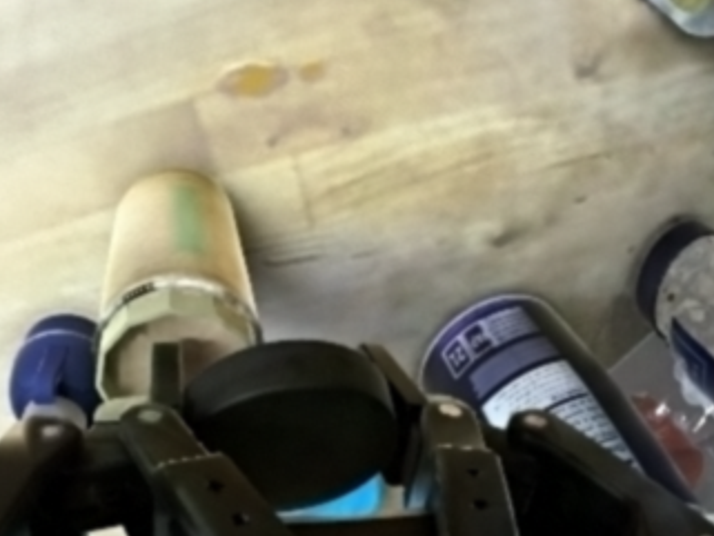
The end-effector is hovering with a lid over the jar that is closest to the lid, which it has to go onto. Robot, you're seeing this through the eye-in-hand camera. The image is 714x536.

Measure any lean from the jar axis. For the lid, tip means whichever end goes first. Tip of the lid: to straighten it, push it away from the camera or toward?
Away

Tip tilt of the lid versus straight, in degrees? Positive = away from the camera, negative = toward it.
-10°

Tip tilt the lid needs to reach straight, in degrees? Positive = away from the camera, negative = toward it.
+10°

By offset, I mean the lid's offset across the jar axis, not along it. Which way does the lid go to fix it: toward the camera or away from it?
Away from the camera, 3.6 mm.

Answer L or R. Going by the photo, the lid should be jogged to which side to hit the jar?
L
